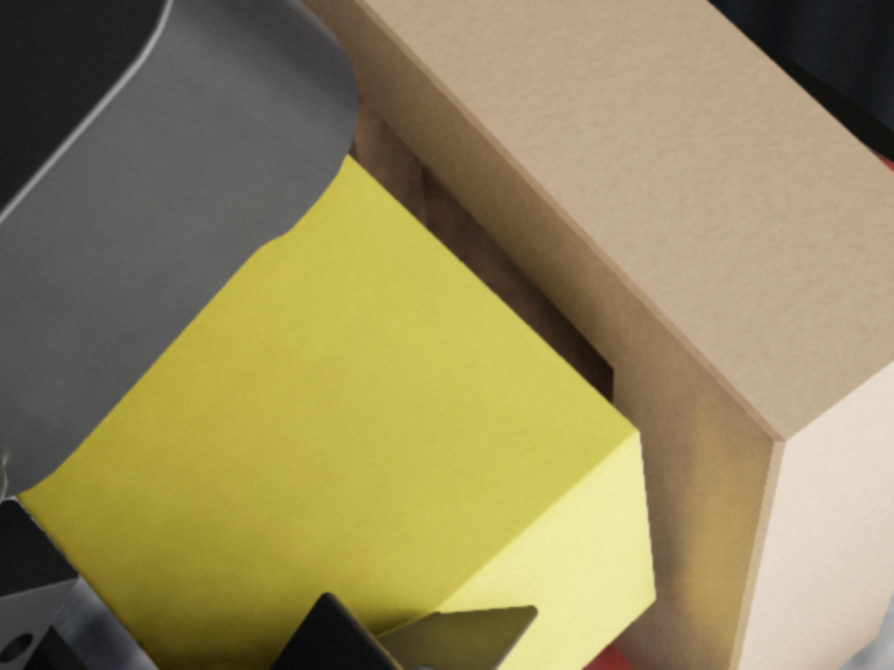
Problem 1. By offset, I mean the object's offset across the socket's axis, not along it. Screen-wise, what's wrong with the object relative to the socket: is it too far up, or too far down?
It's too far down on the screen.
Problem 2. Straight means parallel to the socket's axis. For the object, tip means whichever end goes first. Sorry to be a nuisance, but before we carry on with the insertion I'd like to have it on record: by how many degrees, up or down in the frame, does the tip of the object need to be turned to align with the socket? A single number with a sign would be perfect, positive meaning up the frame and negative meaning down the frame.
-6°
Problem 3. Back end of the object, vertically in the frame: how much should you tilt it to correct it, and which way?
6°, up
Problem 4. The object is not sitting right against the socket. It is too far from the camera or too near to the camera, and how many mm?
Too near to the camera, by 21.6 mm.
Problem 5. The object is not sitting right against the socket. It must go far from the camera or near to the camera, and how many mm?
Far from the camera, by 21.6 mm.
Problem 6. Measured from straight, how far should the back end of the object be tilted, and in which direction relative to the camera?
3°, toward the camera
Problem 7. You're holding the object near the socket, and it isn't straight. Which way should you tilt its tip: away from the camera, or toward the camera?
away
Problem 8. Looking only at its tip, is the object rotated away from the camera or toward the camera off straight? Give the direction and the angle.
Toward the camera, 3°
